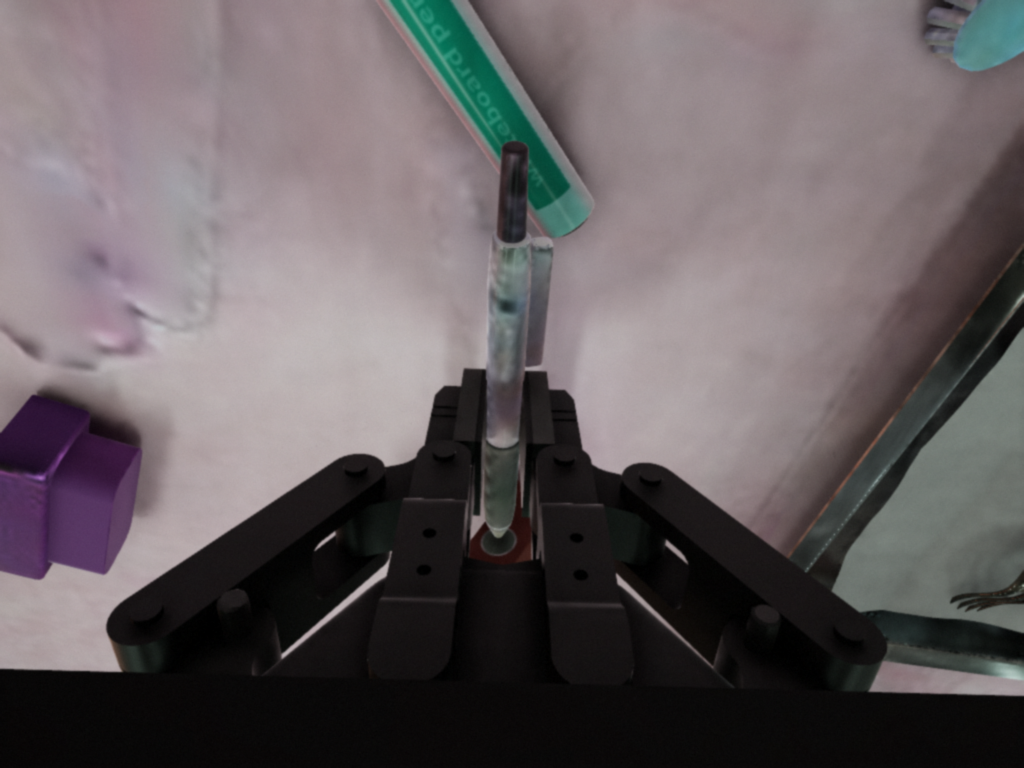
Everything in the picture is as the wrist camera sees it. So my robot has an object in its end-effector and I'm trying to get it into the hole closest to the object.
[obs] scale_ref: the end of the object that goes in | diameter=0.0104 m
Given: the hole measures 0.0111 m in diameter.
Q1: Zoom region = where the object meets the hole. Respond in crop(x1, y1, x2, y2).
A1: crop(450, 460, 580, 590)
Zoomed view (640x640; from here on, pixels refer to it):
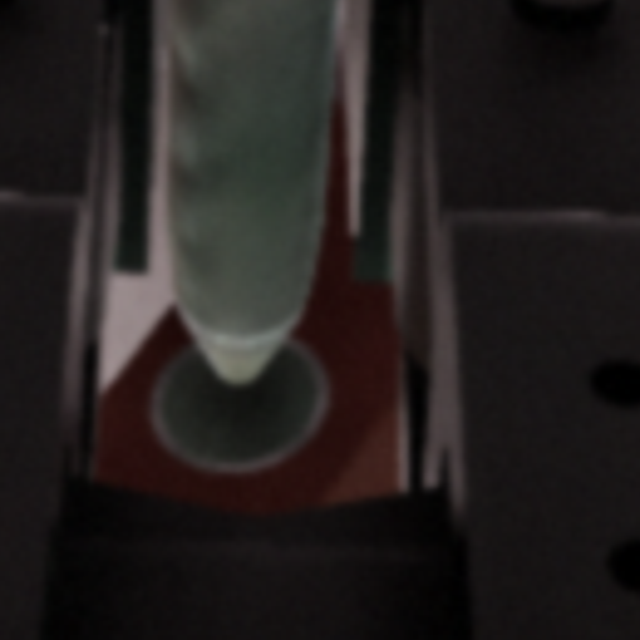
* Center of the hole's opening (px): [239, 398]
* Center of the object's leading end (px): [237, 366]
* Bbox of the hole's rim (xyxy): [161, 336, 316, 463]
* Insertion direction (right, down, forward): [0.12, 0.77, 0.63]
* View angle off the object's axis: 32 degrees
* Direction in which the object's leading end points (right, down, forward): [-0.04, 0.69, 0.72]
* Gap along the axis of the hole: 4 mm
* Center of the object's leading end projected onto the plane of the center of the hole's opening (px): [245, 405]
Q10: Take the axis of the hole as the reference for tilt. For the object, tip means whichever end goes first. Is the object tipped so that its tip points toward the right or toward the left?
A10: Its tip points toward the left.
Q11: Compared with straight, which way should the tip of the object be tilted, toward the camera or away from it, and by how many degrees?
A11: Toward the camera, 9°
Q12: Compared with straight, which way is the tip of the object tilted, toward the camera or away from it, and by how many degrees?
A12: Away from the camera, 9°
